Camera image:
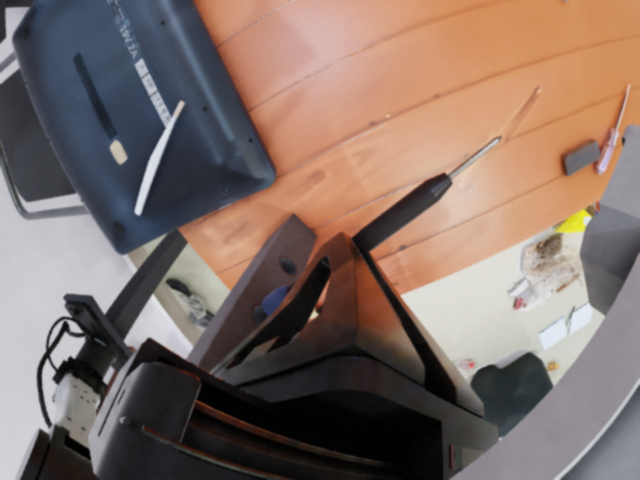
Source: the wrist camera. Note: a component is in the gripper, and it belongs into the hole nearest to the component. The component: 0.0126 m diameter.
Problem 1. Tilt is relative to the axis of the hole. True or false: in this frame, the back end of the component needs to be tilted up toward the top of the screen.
True
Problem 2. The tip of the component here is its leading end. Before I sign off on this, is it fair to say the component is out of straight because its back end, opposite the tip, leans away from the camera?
No
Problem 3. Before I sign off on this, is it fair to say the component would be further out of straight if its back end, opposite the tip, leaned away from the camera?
No
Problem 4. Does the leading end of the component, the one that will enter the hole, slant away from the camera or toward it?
away
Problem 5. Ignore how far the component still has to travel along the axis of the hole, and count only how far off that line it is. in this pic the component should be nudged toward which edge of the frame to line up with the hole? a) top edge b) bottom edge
b
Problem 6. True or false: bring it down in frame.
True
